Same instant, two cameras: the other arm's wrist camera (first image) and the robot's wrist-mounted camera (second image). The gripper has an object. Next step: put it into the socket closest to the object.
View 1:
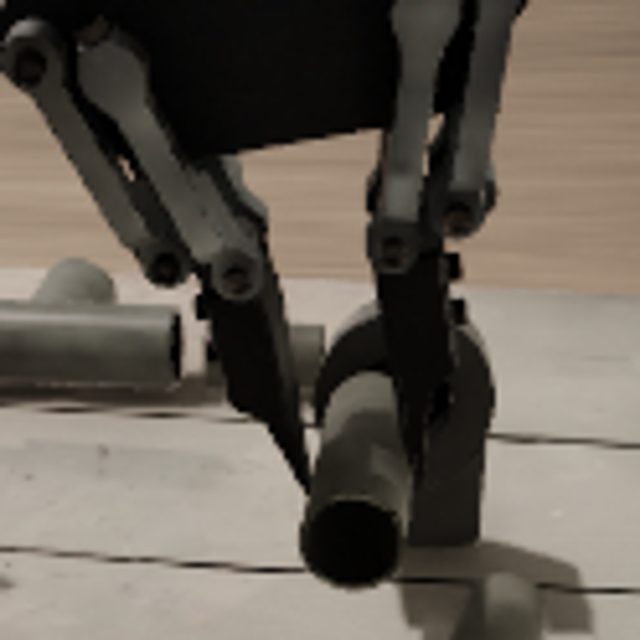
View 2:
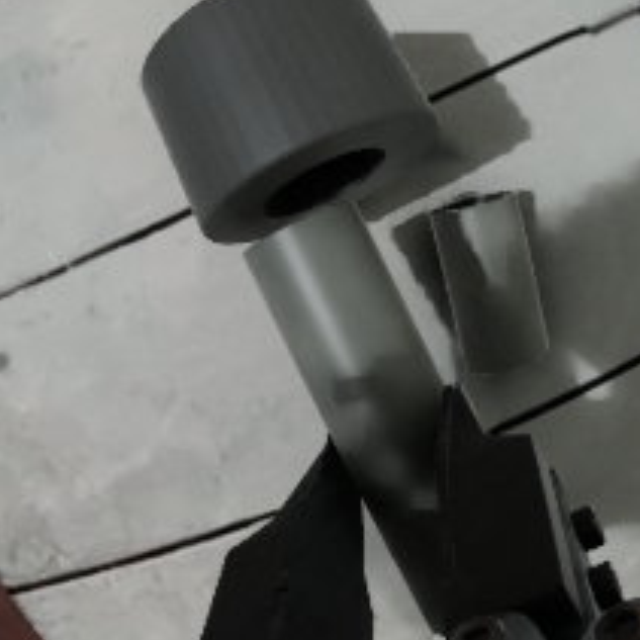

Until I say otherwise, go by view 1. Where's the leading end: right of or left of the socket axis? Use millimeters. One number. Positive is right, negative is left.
-7.5
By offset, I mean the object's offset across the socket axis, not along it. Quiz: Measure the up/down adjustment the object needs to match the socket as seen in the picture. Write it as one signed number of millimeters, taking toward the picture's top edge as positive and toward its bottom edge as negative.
+2.7 mm
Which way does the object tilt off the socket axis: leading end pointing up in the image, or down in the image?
up
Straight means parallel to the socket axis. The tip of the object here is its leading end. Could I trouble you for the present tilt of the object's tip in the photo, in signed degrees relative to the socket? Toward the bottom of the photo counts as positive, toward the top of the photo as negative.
-7°
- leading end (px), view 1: [371, 416]
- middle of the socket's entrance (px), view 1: [403, 402]
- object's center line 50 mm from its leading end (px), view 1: [359, 492]
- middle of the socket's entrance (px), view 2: [324, 184]
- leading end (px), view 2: [298, 227]
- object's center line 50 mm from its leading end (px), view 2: [423, 482]
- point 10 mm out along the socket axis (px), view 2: [350, 236]
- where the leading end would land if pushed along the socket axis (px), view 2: [288, 207]
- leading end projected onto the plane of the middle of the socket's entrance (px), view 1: [371, 412]
